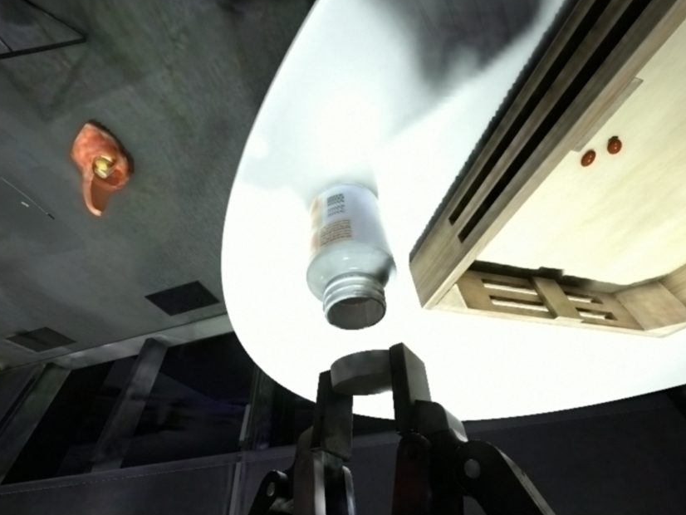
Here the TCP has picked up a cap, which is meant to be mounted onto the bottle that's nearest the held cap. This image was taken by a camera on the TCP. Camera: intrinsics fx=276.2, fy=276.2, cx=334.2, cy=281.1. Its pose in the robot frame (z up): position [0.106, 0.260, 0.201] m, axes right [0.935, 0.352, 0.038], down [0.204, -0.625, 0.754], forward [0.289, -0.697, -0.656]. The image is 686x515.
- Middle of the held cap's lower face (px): [369, 364]
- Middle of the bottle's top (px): [355, 314]
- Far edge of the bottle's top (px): [357, 330]
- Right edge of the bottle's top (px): [386, 310]
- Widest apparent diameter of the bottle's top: 62 px
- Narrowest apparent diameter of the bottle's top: 35 px
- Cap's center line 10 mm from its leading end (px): [372, 384]
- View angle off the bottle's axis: 56°
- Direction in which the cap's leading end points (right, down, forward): [-0.09, -0.81, 0.57]
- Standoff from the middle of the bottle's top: 27 mm
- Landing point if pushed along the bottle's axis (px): [363, 319]
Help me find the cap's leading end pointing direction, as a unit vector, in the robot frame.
[-0.08, 0.08, -0.99]
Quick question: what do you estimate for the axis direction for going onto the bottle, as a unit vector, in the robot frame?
[0.00, 0.00, -1.00]
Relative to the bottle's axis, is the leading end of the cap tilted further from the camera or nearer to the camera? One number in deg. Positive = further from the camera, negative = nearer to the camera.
-6
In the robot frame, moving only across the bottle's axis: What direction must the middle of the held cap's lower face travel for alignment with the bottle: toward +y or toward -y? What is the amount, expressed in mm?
+y, 4 mm
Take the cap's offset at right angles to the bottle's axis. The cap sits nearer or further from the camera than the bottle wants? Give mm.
Further, 7 mm.
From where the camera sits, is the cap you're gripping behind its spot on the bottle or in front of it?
Behind
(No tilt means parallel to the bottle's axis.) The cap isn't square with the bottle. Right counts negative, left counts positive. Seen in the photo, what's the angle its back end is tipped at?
-2°
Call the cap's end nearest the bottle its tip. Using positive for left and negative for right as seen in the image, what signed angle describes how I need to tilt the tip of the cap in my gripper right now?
-2°
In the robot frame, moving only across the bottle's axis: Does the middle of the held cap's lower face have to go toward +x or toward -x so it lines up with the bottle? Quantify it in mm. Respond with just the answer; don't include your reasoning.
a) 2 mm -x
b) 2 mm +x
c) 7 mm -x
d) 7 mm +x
c
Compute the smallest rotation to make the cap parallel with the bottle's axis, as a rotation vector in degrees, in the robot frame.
[-4, -5, 0]
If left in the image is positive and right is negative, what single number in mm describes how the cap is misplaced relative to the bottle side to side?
-4 mm
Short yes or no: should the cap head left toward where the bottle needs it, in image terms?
Yes
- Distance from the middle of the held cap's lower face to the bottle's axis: 8 mm
